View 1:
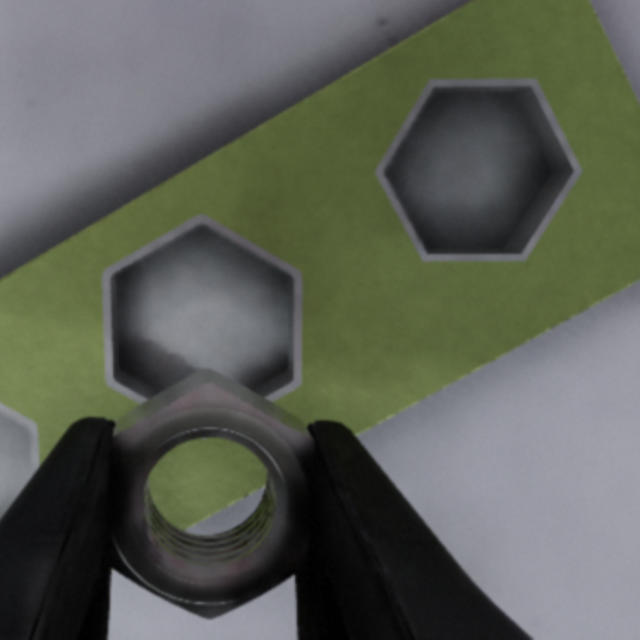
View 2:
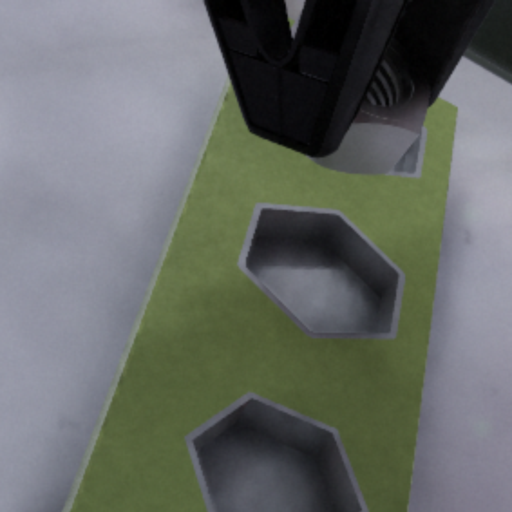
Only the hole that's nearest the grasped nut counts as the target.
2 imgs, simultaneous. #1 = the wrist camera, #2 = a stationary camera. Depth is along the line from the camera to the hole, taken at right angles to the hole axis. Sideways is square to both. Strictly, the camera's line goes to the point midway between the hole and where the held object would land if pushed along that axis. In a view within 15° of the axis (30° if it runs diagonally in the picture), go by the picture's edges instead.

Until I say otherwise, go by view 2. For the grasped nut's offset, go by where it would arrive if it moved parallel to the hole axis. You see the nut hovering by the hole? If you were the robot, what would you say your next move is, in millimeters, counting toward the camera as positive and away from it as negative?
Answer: +4 mm
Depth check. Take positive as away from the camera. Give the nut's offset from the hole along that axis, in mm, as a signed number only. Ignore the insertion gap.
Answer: +4
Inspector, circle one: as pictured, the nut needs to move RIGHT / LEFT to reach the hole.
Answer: Right
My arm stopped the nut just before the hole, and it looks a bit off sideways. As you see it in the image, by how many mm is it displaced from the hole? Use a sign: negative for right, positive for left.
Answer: +13 mm
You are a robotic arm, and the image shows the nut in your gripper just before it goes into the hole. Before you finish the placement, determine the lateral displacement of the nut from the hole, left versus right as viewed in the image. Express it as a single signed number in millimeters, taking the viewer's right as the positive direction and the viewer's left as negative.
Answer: -13 mm
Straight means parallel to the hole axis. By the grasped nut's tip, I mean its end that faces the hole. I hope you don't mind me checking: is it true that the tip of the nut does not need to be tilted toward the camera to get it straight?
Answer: No
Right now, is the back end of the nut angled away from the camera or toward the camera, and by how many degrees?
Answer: Toward the camera, 2 degrees
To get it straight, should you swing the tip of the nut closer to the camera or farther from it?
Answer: closer
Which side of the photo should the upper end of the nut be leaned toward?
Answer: The left.
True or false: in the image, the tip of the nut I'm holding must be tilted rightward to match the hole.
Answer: True
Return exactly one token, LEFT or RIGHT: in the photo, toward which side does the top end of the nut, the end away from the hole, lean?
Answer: RIGHT
